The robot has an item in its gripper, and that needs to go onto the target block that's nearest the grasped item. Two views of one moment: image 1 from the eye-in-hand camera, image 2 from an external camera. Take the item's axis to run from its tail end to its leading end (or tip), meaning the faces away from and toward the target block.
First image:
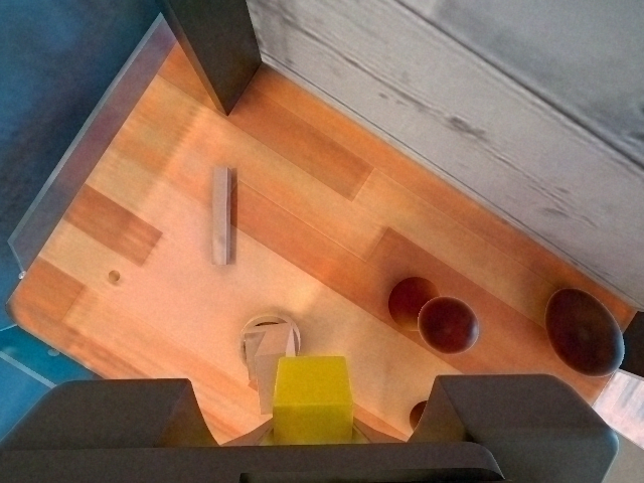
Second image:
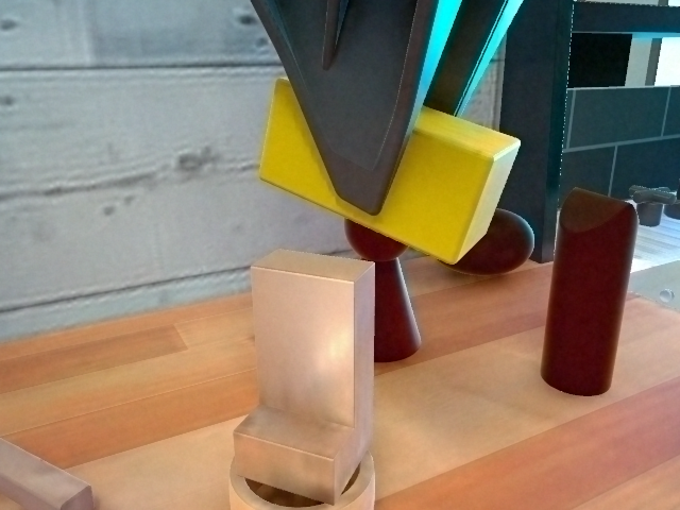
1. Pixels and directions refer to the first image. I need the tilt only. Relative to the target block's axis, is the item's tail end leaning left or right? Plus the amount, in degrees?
right, 2°

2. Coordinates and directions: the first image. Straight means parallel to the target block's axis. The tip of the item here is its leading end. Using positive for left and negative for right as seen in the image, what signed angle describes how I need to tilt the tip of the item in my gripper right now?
-2°

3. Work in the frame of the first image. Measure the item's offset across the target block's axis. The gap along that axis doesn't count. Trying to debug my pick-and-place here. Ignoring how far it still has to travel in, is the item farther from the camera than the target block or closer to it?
Farther

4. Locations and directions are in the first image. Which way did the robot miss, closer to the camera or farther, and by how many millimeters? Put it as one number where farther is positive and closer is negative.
+5.4 mm

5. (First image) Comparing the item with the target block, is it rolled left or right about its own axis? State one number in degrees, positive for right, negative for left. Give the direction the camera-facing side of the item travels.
+6

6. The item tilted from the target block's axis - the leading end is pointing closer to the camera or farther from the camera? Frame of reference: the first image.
closer

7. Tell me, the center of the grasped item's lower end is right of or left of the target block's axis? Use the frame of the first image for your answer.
right

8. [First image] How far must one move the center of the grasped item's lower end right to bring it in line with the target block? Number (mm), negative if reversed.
-20.6
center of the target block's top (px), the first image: [272, 383]
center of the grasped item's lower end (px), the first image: [312, 411]
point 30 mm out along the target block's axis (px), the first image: [263, 417]
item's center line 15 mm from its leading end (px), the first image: [313, 439]
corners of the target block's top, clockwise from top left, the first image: [252, 355], [284, 351], [291, 411], [259, 415]
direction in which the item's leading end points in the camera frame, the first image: [-0.03, -0.29, 0.96]
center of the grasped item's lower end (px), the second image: [372, 207]
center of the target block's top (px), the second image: [311, 263]
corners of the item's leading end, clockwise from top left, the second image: [255, 179], [310, 162], [486, 235], [453, 267]
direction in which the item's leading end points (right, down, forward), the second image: [-0.23, 0.87, 0.44]
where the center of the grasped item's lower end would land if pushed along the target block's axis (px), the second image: [371, 246]
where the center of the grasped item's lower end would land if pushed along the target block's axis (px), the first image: [312, 398]

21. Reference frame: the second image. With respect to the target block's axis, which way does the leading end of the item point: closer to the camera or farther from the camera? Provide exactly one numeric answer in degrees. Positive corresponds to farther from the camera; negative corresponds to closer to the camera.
+8

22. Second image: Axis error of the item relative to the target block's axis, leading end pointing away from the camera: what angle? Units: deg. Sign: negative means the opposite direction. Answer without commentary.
+8
